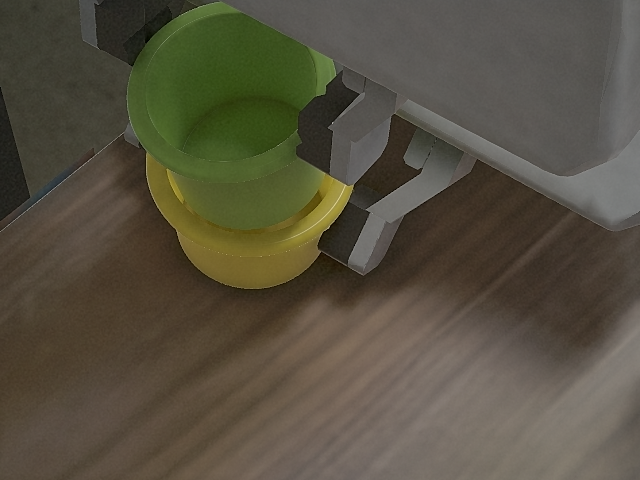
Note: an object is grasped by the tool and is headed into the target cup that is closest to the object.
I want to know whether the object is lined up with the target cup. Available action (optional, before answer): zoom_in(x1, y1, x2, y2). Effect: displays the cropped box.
zoom_in(80, 0, 390, 310)
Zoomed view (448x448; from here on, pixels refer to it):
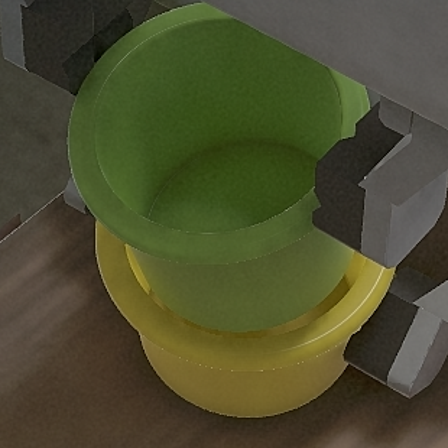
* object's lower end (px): [247, 234]
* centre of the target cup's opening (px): [247, 227]
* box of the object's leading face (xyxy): [138, 140, 357, 333]
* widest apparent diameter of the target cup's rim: 247 px
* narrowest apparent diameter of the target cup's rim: 213 px
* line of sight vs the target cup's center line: 29.4°
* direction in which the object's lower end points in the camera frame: [0.10, 0.46, 0.88]
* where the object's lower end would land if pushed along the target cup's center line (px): [247, 246]

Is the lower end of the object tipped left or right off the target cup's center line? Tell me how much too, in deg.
right, 6.7°

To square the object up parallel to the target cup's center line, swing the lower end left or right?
left

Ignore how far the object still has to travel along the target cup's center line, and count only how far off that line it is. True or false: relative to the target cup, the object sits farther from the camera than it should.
False

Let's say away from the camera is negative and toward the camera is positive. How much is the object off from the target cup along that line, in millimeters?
+4.0 mm
